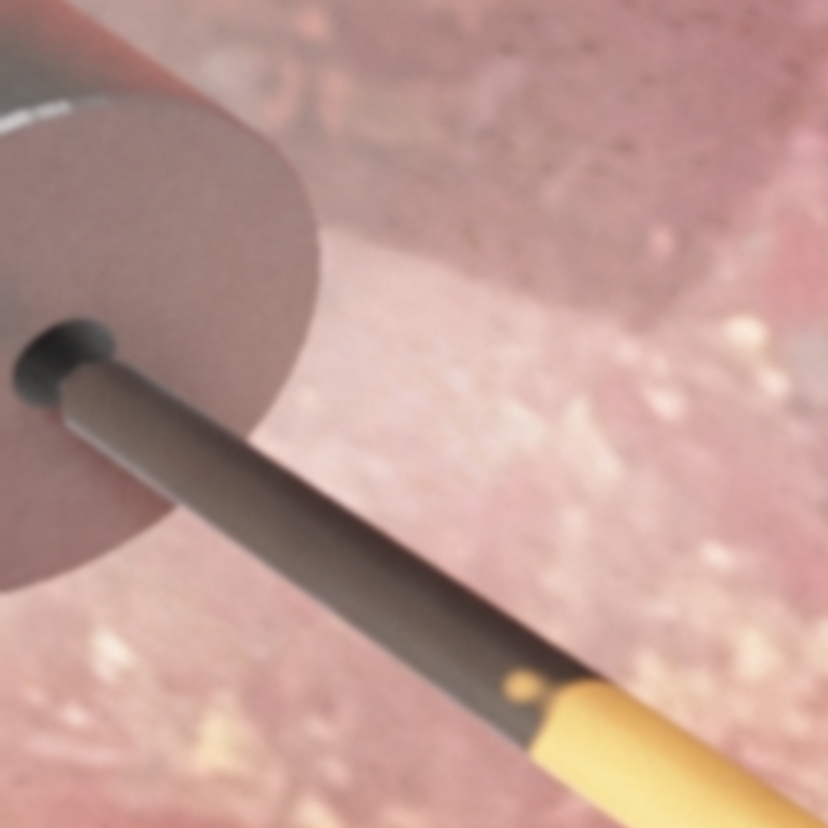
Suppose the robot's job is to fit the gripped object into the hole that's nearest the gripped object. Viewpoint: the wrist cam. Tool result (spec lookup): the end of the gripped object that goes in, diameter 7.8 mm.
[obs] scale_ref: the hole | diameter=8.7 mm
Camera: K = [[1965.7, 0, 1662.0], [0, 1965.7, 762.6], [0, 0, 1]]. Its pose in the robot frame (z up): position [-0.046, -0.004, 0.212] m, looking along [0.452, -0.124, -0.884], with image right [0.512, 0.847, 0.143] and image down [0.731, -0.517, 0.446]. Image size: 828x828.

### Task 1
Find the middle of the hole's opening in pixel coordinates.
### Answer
(64, 363)
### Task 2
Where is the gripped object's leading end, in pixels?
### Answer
(86, 384)
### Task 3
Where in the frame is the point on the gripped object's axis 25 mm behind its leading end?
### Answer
(320, 547)
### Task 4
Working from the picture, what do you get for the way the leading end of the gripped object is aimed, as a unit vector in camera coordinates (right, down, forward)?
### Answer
[-0.83, -0.54, 0.10]
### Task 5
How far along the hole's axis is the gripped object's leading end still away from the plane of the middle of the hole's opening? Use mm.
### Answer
3.8 mm
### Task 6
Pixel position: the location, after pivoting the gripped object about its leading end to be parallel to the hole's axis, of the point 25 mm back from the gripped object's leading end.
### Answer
(341, 558)
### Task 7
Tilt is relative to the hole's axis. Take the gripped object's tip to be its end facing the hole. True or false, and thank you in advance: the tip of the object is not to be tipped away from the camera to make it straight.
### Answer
True
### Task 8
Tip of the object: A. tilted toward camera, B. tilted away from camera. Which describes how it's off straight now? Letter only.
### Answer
B
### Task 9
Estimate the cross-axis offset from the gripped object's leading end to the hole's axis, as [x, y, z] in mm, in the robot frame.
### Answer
[0.8, -0.3, -1.6]
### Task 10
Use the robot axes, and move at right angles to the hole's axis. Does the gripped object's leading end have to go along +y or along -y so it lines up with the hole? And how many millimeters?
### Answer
0.3 mm -y
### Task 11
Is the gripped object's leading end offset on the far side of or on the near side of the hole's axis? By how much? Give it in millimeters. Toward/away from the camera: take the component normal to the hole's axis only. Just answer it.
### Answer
1.7 mm to the near side
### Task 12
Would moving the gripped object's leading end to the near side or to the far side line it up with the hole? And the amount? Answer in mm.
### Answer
1.7 mm to the far side
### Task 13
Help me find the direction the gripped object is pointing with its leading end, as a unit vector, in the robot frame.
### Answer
[-0.78, -0.44, -0.45]
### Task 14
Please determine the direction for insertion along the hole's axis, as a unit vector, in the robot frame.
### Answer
[-0.84, -0.40, -0.36]
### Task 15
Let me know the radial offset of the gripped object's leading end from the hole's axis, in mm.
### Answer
1.8
